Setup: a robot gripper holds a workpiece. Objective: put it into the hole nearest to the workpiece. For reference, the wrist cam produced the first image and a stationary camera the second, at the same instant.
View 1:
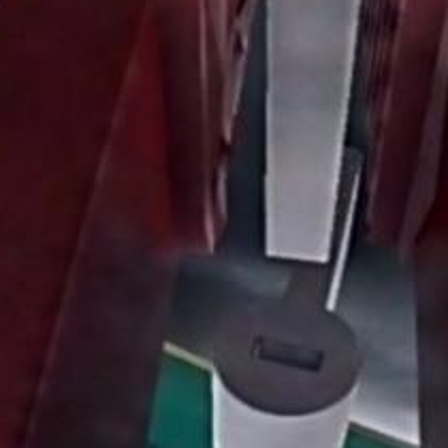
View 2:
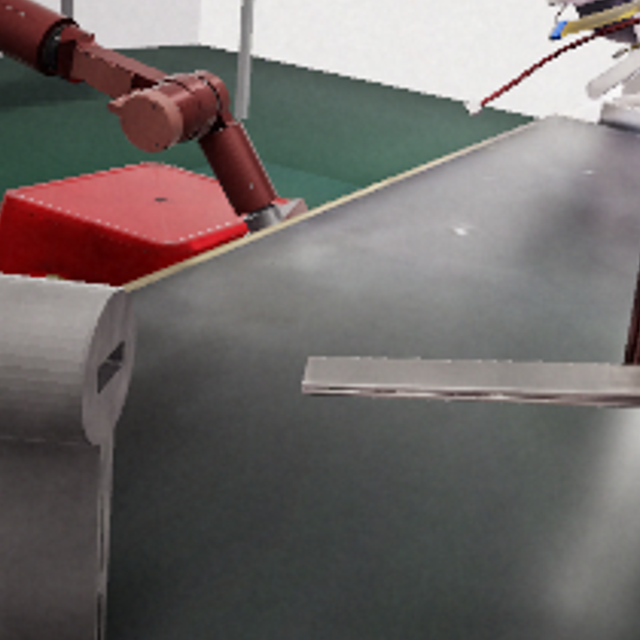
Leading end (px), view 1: (297, 252)
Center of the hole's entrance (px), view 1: (287, 354)
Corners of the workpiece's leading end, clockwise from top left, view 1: (267, 243), (329, 250), (327, 262), (265, 255)
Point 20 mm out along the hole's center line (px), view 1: (295, 281)
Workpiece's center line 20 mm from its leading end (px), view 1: (305, 156)
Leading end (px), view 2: (305, 374)
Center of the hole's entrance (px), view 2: (111, 366)
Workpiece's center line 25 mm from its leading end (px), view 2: (466, 381)
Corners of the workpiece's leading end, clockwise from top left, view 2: (308, 355), (308, 366), (301, 395), (301, 384)
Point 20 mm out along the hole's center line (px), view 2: (245, 380)
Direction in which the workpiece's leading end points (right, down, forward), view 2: [-0.99, -0.05, -0.10]
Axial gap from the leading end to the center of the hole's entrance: 28.9 mm
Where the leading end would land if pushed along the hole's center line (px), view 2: (111, 354)
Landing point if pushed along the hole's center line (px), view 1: (285, 364)

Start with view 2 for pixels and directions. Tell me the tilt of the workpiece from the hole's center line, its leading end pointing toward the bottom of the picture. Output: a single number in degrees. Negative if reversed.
3.9

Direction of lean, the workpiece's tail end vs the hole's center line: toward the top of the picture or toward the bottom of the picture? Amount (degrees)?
Up, 3.9°

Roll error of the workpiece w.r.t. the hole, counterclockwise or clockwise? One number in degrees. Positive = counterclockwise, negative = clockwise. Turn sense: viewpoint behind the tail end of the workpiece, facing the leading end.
7.7

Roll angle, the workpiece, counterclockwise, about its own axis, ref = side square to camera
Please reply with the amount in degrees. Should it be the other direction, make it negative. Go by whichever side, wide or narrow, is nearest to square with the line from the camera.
32.1

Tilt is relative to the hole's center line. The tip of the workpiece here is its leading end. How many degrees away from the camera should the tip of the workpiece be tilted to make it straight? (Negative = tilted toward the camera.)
-1.9°

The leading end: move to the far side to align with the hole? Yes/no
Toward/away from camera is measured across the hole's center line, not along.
Yes

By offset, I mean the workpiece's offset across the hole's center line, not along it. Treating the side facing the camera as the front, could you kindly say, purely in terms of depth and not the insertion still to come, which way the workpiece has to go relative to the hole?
Toward the back
